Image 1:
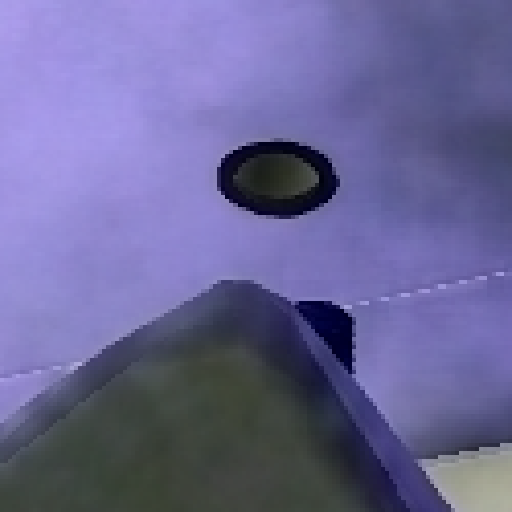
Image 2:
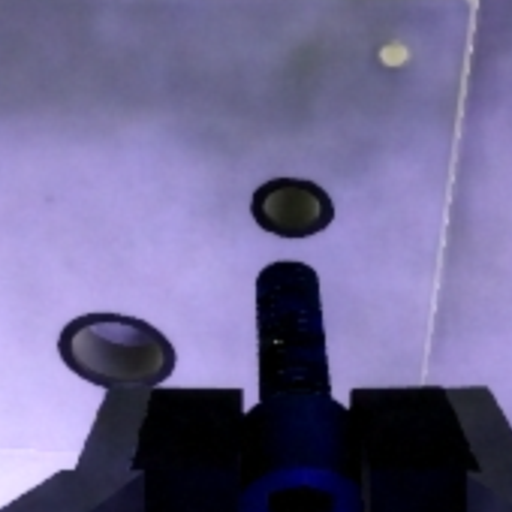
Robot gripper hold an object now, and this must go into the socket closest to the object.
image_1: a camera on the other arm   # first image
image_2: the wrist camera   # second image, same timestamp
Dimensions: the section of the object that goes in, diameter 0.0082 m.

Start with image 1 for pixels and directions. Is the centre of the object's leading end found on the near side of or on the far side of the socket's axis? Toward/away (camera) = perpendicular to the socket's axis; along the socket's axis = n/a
near side
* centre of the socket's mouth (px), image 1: [277, 179]
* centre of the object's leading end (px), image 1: [314, 319]
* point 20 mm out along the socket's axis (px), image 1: [264, 347]
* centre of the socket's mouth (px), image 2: [291, 208]
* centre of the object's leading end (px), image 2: [286, 279]
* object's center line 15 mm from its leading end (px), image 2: [293, 384]
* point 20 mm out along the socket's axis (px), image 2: [287, 318]
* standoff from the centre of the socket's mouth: 18.1 mm
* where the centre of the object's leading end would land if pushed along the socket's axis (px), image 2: [290, 183]
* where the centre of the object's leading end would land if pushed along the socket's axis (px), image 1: [323, 168]
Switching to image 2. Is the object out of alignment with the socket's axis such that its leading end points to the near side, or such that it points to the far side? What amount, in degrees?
0 deg
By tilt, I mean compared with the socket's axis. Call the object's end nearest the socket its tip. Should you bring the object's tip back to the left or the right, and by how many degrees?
The right, 5°
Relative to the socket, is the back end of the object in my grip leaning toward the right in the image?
Yes
